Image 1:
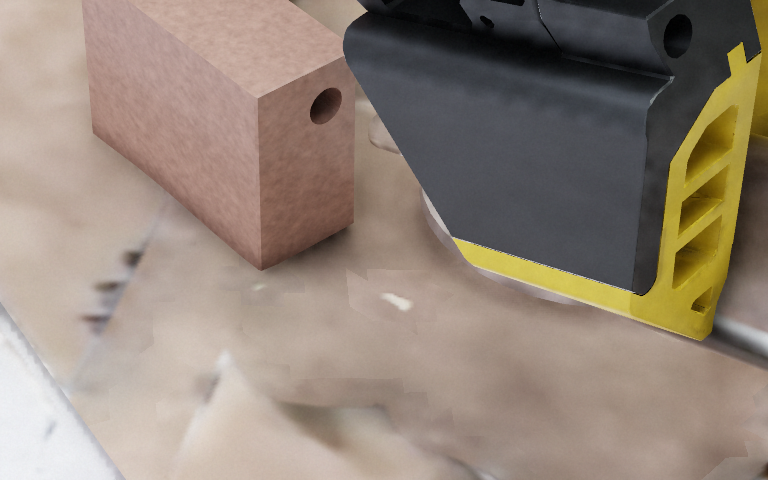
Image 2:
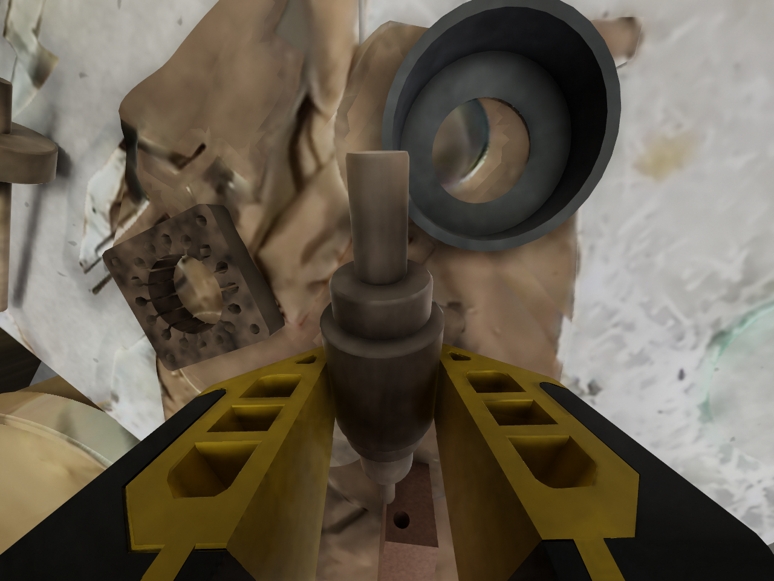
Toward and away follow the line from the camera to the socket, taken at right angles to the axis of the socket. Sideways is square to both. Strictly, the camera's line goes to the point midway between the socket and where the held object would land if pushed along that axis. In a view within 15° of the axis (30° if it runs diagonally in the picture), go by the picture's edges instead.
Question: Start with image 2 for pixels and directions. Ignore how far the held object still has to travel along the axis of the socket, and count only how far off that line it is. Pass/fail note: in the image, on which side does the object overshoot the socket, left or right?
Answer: Left

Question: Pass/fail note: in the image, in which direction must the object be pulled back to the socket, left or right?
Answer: Right

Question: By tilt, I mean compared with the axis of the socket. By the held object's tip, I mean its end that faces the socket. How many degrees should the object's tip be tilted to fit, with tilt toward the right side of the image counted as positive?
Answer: -4°

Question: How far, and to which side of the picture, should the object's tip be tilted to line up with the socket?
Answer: 4° to the left

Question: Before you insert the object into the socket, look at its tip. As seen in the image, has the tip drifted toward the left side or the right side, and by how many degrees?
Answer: The right side, 4 degrees

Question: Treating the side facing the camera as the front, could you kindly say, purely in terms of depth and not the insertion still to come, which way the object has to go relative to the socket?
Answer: Toward the front

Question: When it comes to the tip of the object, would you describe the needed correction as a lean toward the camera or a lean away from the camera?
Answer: Toward

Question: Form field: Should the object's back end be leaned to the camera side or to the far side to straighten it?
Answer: The back end should be leaned 15° to the far side.

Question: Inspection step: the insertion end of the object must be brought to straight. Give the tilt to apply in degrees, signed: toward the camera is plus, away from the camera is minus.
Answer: 15°
